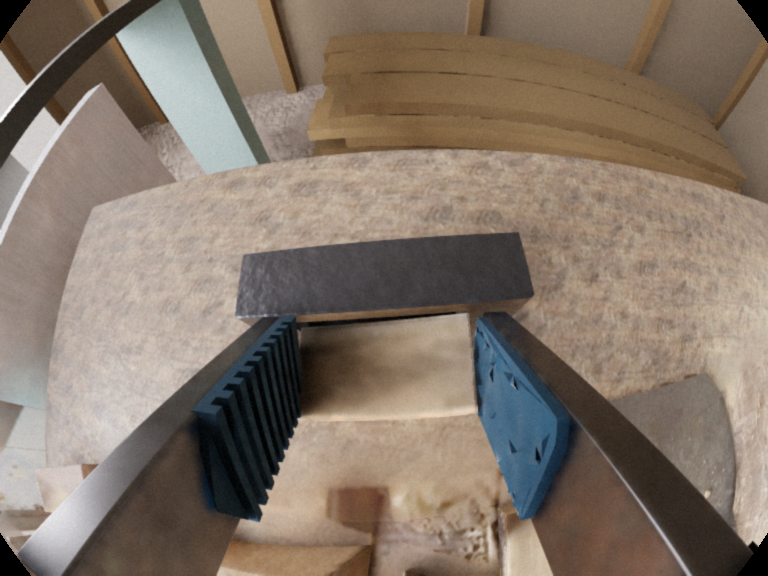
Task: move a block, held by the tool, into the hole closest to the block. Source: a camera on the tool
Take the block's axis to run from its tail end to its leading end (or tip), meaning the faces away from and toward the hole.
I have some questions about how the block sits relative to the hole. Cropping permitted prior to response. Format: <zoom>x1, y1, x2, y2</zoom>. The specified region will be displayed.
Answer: <zoom>220, 160, 600, 540</zoom>
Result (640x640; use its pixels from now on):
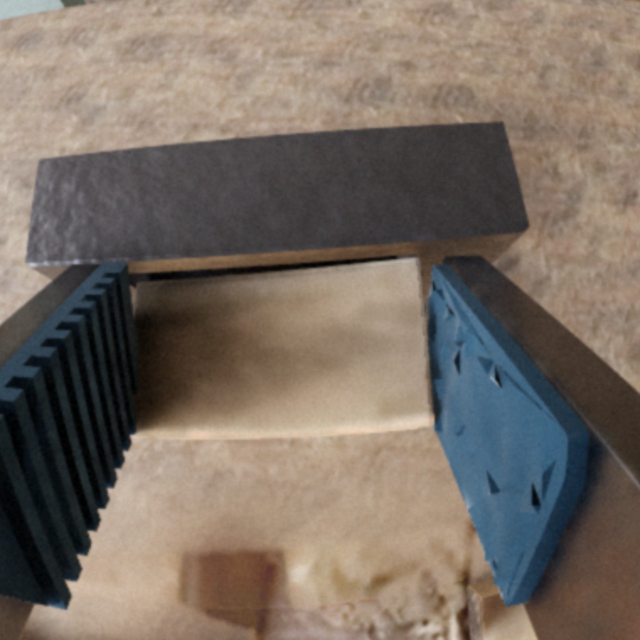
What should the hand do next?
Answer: Turn the block 7 deg clockwise, as seen from its tail end. Move the block 2 mm left and 3 mm to the far side. Then slide it straight in.
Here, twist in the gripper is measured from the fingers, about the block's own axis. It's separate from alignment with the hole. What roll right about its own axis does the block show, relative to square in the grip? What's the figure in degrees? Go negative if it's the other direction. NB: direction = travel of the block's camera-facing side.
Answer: -10
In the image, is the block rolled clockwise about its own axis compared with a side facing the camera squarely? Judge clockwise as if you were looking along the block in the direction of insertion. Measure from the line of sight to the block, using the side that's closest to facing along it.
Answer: No
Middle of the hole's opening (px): [269, 280]
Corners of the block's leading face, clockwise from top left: [134, 280], [420, 253], [414, 280], [170, 302]
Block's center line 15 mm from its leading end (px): [283, 376]
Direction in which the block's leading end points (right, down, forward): [-0.04, -0.92, 0.39]
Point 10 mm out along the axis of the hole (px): [272, 340]
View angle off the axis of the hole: 75 deg
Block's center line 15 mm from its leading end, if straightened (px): [285, 376]
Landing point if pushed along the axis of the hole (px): [279, 275]
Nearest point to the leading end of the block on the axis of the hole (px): [269, 287]
